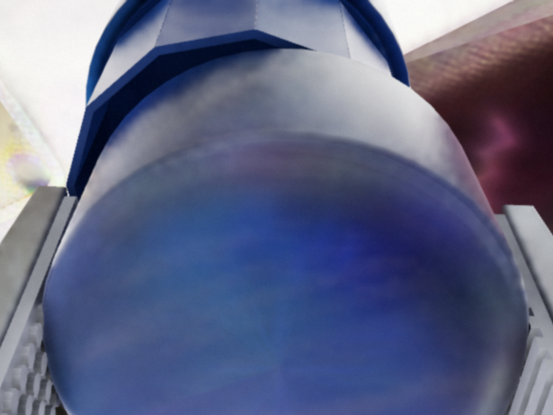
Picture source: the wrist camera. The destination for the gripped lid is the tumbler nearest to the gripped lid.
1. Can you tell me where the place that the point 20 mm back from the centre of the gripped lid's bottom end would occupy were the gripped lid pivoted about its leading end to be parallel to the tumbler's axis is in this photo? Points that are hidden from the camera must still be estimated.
(278, 312)

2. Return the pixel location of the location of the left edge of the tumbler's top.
(67, 194)

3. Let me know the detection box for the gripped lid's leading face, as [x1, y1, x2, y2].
[86, 47, 478, 383]

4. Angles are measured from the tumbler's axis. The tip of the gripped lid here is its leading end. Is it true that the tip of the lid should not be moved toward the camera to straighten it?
No

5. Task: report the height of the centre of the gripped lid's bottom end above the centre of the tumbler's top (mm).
3.1

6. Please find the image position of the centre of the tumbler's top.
(239, 200)

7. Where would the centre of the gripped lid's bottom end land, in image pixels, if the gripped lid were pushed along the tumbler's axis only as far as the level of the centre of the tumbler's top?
(278, 228)

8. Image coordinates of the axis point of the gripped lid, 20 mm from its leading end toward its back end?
(278, 306)

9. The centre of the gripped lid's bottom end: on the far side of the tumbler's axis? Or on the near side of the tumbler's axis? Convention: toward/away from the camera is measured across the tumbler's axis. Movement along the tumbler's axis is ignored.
Far side

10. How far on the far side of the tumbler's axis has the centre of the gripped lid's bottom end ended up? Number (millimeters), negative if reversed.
5.2

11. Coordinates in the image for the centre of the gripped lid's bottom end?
(278, 237)
